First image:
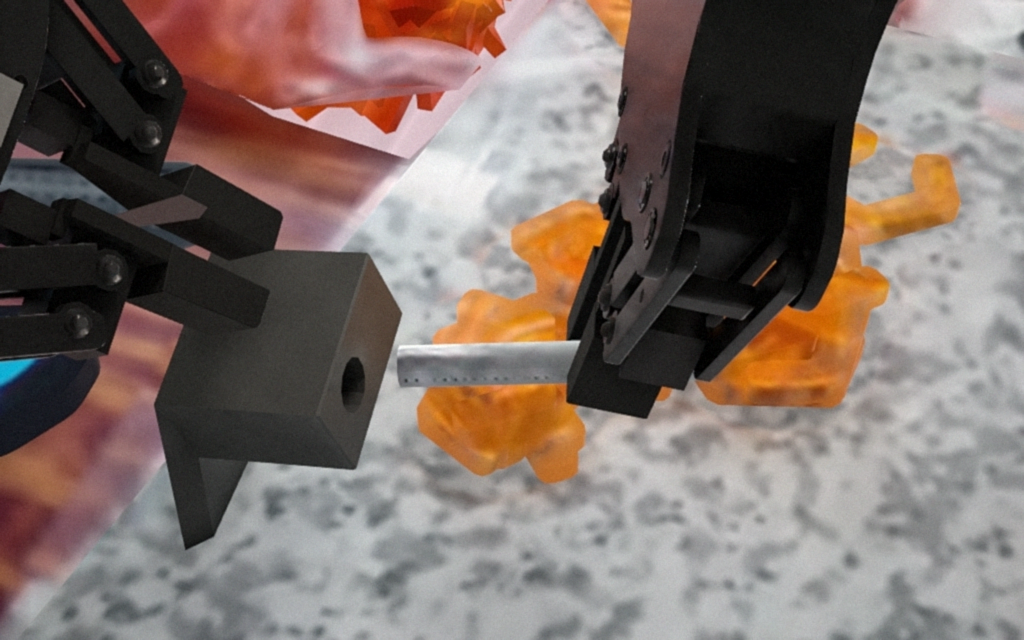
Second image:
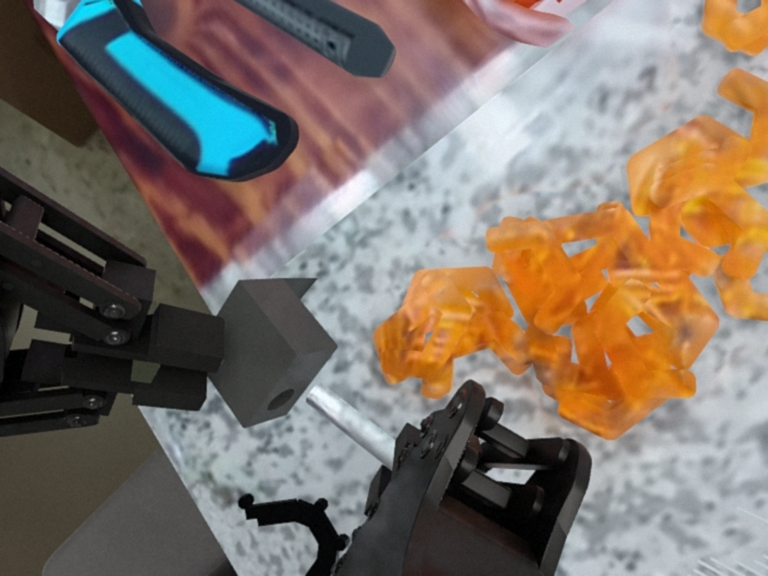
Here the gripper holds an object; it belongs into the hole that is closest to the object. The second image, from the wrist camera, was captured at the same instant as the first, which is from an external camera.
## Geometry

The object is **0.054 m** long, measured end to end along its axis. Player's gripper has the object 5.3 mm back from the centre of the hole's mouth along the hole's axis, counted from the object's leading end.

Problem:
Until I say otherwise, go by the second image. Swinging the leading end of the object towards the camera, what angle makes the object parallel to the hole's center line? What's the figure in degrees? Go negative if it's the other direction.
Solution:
0

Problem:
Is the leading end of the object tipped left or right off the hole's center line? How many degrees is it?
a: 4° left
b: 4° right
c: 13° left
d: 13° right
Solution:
c

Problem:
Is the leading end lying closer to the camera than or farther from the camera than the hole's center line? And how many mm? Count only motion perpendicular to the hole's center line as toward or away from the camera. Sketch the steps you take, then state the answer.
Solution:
The second image: leading end at (314, 392), hole at (280, 399)
The first image: leading end at (400, 366), hole at (353, 385)
Let g be the gap along the axis, d the offset away from the second image's camera, and s the offset to the right in the second image
s ≈ 9.7 mm
In the second image it looks 4.7 mm out along the axis: 0.94 g + 0.34 d - 0.01 s = 4.7
In the first image it looks -3.9 mm across the axis (down is positive): 0.93 d - 0.36 s = -3.9
Solving: g = 5.3 mm, d = -0.4 mm
So: 0.4 mm closer
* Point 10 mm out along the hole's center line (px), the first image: (404, 388)
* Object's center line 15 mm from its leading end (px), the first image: (481, 364)
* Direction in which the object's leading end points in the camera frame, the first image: [-0.99, 0.03, 0.12]
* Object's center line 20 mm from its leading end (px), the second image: (362, 430)
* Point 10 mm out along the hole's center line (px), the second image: (298, 423)
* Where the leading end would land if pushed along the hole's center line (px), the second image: (304, 380)
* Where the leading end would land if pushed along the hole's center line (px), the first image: (374, 365)

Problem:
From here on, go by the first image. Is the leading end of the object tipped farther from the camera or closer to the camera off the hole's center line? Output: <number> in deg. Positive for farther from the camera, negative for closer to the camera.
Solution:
-12

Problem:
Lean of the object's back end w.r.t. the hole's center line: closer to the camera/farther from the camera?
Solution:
Farther
